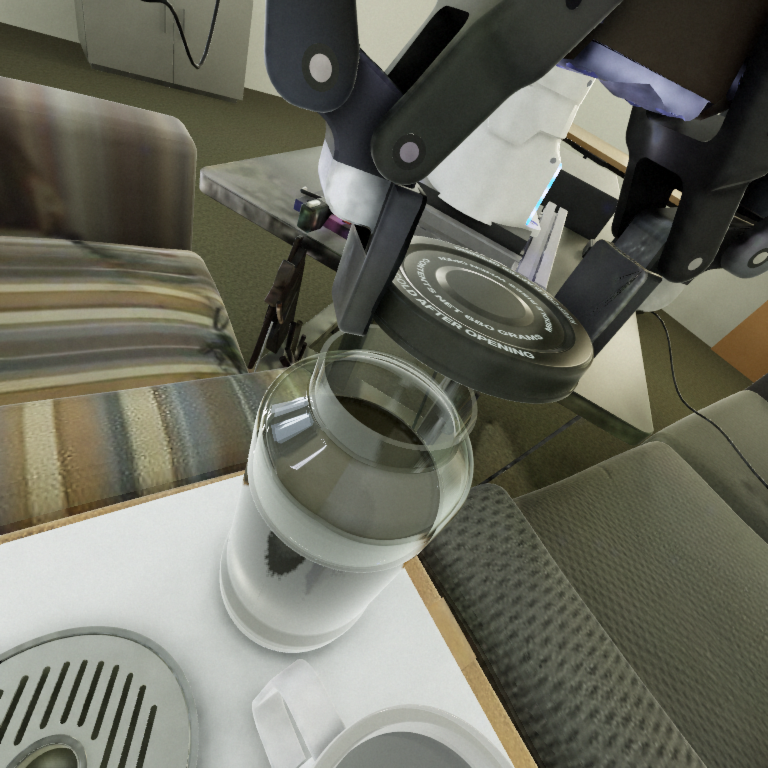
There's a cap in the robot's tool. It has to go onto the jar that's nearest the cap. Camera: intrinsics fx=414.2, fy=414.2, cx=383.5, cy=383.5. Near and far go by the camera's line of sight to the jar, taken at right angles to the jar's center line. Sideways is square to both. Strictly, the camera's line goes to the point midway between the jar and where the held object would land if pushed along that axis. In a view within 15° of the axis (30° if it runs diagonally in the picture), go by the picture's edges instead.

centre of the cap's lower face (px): [469, 321]
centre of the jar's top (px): [401, 379]
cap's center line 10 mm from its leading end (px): [486, 291]
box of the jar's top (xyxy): [318, 324, 477, 450]
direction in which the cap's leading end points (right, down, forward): [-0.34, 0.73, 0.59]
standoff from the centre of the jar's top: 35.3 mm
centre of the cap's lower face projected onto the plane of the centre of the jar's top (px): [420, 400]
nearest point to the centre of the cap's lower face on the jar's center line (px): [445, 299]
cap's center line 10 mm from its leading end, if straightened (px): [487, 293]
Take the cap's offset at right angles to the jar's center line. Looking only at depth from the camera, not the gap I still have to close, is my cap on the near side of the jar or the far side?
It's on the near side.
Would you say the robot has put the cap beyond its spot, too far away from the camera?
No
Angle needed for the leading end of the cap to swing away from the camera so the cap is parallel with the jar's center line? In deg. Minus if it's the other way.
5
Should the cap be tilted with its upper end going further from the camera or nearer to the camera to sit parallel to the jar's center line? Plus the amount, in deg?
nearer, 5 degrees
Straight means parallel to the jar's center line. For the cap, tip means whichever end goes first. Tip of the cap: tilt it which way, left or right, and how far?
2° to the left
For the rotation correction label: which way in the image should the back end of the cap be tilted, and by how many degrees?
Right, 2°
